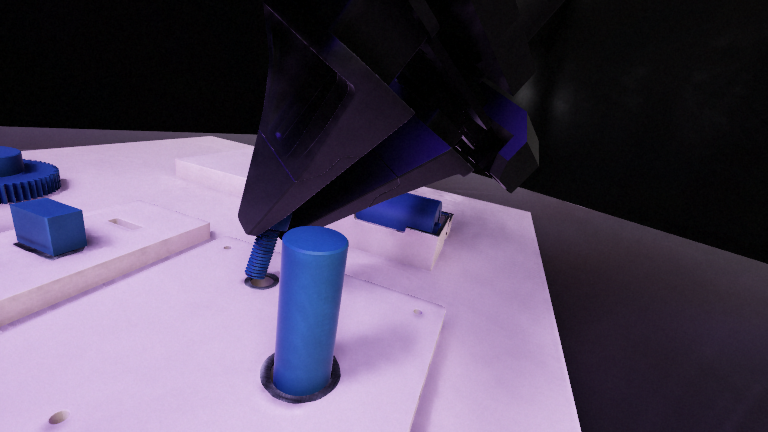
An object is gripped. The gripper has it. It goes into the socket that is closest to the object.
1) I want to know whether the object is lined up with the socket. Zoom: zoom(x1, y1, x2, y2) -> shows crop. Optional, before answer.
zoom(200, 220, 300, 320)
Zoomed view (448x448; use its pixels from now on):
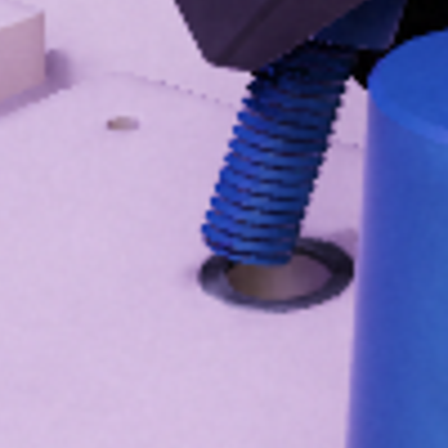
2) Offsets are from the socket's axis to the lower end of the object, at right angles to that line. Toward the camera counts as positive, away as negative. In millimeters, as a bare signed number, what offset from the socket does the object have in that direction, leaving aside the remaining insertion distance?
1
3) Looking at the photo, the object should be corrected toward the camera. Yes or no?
No
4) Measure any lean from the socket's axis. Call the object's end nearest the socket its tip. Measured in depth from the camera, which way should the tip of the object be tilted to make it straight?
Away from the camera
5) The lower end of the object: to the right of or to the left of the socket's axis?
Left
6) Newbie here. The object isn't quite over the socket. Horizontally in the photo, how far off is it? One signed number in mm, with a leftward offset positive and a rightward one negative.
+3 mm
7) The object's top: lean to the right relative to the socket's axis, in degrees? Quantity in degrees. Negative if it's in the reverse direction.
+14.4
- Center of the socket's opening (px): x=278, y=272
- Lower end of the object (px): x=245, y=247
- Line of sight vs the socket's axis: 58.4°
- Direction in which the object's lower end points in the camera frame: [-0.33, 0.94, 0.07]
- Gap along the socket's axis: 0.3 cm
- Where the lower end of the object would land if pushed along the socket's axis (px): x=244, y=280
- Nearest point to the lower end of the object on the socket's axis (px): x=280, y=238
